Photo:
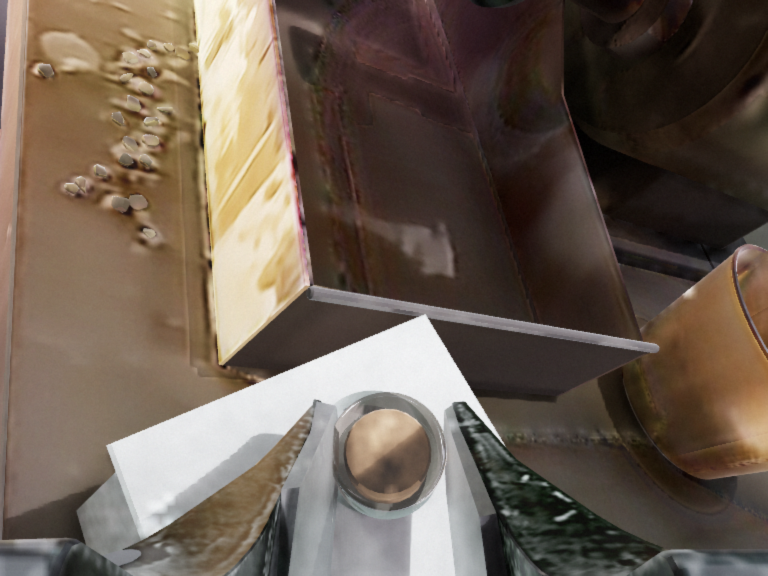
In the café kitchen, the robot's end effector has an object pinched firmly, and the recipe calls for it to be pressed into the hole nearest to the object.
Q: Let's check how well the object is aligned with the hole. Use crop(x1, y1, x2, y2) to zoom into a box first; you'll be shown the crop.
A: crop(260, 236, 600, 576)
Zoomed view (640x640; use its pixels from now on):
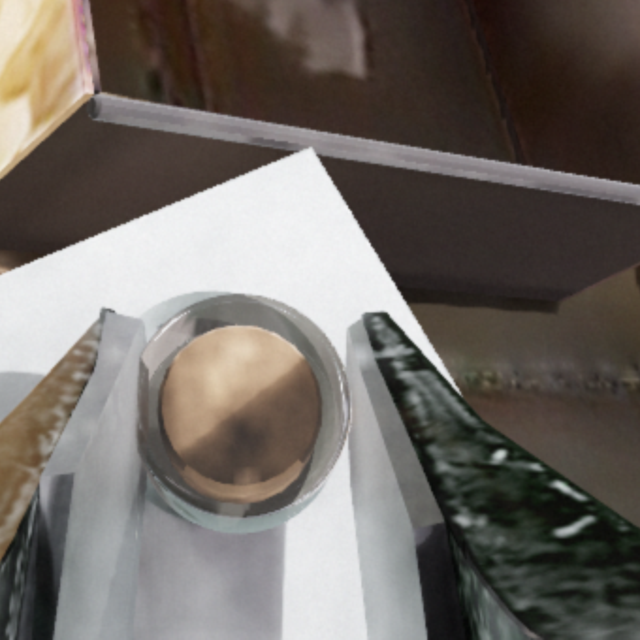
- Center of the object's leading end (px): (238, 427)
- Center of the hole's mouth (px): (219, 403)
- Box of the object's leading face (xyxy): [137, 327, 340, 533]
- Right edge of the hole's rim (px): (334, 410)
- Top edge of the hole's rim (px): (219, 290)
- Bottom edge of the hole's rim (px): (218, 526)
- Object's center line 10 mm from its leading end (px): (239, 412)
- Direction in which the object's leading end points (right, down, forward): [-0.01, 0.41, 0.91]
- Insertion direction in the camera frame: [-0.19, 0.50, 0.85]
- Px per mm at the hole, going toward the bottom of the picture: 7.9
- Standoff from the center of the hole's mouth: 4 mm
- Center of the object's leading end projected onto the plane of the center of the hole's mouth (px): (232, 435)
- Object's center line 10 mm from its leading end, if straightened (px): (255, 402)
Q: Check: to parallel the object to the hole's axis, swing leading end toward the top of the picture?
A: No
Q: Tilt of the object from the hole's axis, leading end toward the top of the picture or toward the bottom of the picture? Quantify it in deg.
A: 6° up
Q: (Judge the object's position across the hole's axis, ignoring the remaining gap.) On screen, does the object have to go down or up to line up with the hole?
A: Up
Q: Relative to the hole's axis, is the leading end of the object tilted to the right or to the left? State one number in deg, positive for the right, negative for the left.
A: +11
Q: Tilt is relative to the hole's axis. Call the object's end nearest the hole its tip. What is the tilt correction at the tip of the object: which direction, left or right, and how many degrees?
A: Left, 11°
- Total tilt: 12°
